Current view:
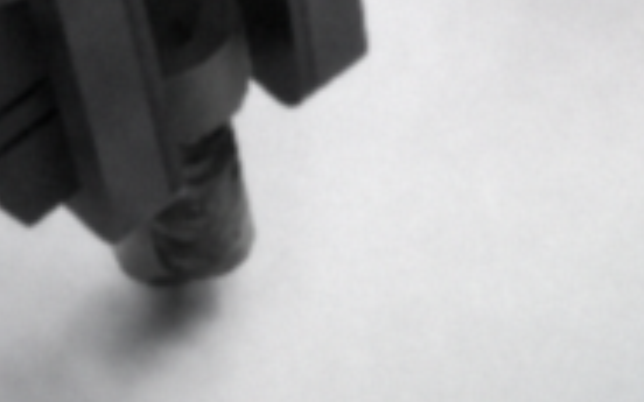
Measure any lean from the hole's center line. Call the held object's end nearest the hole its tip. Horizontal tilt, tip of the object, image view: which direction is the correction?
Left
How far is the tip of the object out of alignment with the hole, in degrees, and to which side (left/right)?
6 degrees, right
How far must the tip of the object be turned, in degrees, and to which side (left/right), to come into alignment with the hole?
6 degrees, left
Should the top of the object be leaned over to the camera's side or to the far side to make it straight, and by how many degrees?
To the camera's side, 8 degrees.
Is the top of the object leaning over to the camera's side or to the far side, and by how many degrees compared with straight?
To the far side, 8 degrees.
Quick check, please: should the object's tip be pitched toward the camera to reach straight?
No
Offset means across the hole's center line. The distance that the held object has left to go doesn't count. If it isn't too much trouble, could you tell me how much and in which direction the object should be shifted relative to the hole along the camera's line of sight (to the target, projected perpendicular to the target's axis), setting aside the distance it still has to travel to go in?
3.3 mm away from the camera
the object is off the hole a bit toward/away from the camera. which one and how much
toward, 3.3 mm
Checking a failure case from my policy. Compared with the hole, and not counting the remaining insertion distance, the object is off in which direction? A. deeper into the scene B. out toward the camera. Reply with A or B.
B
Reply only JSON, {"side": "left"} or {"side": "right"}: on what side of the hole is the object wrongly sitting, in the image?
{"side": "right"}
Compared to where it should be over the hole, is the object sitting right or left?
right
